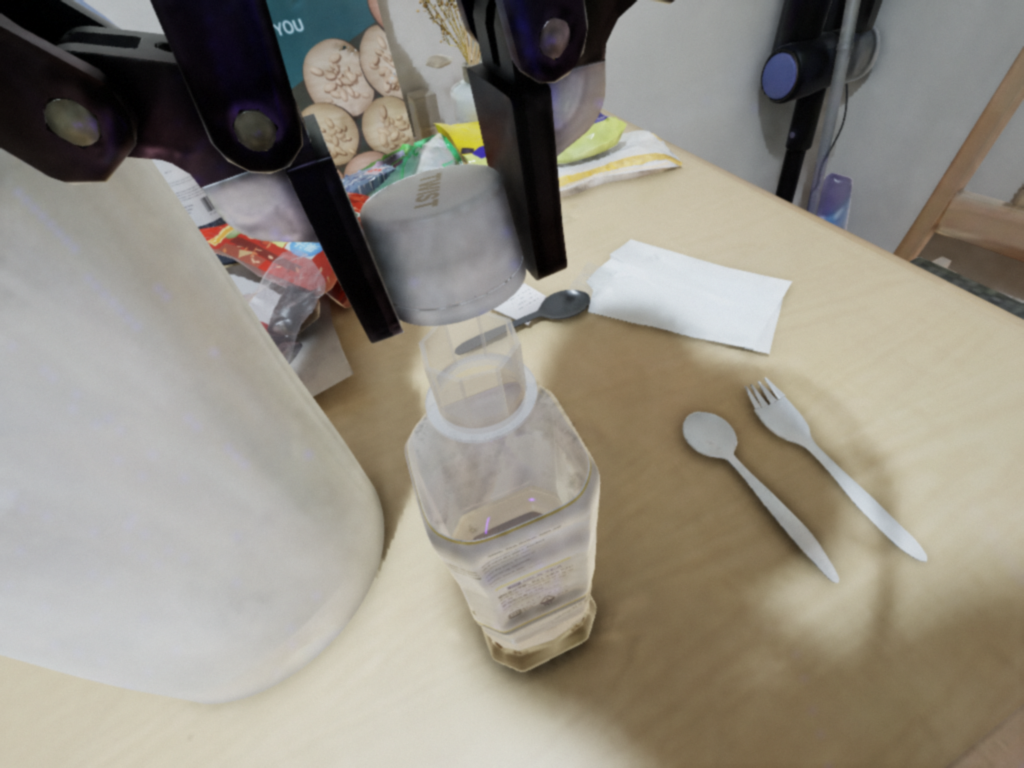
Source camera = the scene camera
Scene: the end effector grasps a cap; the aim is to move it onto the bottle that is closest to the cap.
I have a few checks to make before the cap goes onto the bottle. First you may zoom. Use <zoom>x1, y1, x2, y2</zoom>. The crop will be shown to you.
<zoom>270, 130, 570, 430</zoom>
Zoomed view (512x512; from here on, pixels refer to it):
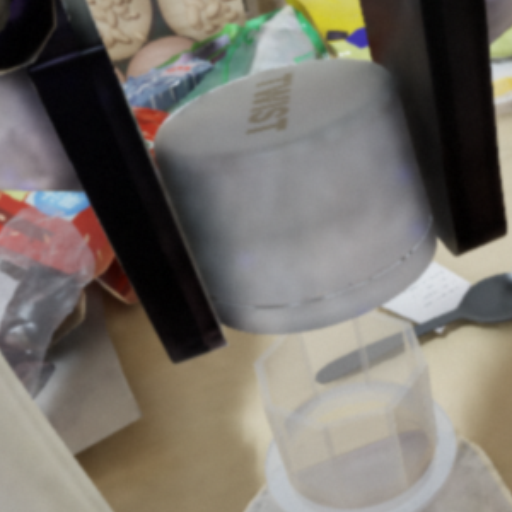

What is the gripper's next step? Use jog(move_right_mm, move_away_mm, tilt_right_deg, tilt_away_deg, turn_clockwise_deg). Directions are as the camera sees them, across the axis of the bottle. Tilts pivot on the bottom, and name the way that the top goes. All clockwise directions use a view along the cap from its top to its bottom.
jog(-0.7, -0.1, 4, -8, 0)
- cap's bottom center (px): (320,263)
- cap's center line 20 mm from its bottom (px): (273,117)
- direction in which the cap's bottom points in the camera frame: [0.20, 0.73, 0.65]
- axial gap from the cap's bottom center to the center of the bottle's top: 18.2 mm
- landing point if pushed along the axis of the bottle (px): (343,361)
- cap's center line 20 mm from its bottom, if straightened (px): (286,123)
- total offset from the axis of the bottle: 0.7 mm
